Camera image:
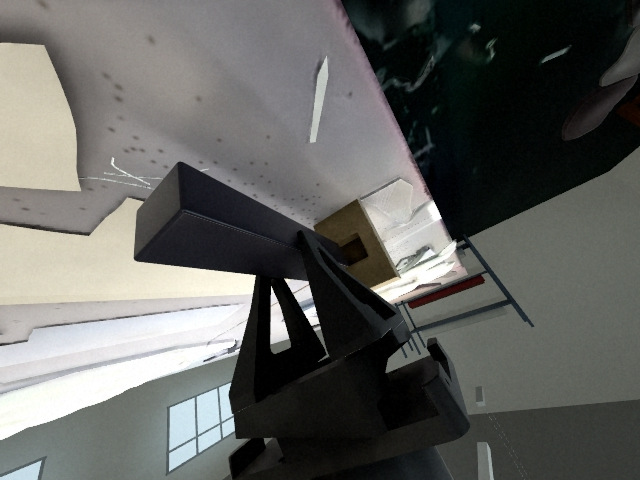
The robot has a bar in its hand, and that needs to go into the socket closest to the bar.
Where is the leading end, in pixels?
(329,263)

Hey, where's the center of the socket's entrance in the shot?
(347,252)

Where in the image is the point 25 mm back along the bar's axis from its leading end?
(316,259)

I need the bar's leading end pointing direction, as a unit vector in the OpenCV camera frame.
[0.50, 0.24, 0.83]

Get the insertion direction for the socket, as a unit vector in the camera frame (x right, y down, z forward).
[0.50, 0.24, 0.83]

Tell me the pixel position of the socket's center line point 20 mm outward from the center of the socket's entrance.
(338,247)

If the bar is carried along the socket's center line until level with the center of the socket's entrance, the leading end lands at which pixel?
(332,263)

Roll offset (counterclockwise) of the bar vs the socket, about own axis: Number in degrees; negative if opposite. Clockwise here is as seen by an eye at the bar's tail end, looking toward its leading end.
4

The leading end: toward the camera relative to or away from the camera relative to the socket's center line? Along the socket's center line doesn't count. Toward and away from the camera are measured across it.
Away

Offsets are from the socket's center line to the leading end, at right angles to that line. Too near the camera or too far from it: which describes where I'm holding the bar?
Too far from it.

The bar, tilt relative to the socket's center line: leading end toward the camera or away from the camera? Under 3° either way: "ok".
ok

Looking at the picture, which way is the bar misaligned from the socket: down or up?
Down

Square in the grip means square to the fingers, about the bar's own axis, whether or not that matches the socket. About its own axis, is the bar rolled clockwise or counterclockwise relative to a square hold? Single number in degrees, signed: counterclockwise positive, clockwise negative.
-2
